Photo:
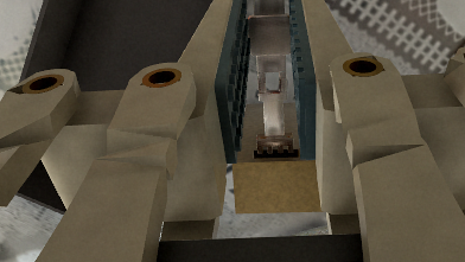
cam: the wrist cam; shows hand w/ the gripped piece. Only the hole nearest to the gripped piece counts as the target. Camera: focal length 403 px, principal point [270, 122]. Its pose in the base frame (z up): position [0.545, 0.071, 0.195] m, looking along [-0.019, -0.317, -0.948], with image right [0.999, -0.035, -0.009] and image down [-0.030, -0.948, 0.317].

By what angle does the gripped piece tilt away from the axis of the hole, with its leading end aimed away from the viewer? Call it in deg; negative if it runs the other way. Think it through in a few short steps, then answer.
If it were straight, the gripped piece would be seen about 67° from end-on
It's seen about 60° from end-on
Its rear end leans 67 - 60 = 7° toward the viewer, so its leading end points away from the viewer
Answer: 7
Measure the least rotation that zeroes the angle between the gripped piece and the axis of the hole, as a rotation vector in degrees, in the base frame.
[-7, 0, -1]
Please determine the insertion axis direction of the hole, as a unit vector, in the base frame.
[0.00, -1.00, 0.00]
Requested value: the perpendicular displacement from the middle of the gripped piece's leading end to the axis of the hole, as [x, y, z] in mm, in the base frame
[0.1, 0.0, -0.2]
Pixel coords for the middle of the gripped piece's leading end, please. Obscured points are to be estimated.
[275, 151]
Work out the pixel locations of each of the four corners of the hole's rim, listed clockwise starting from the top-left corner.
[253, 150], [298, 148], [299, 157], [252, 158]
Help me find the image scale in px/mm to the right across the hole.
2.9
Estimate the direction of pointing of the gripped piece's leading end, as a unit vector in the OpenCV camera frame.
[0.04, 0.90, 0.43]
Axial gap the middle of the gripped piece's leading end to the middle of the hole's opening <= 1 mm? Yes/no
Yes
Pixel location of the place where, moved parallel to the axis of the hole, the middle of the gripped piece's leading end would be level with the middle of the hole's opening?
[275, 153]
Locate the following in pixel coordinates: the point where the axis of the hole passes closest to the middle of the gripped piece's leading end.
[275, 151]
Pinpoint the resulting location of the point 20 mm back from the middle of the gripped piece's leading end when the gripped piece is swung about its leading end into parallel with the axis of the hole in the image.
[273, 96]
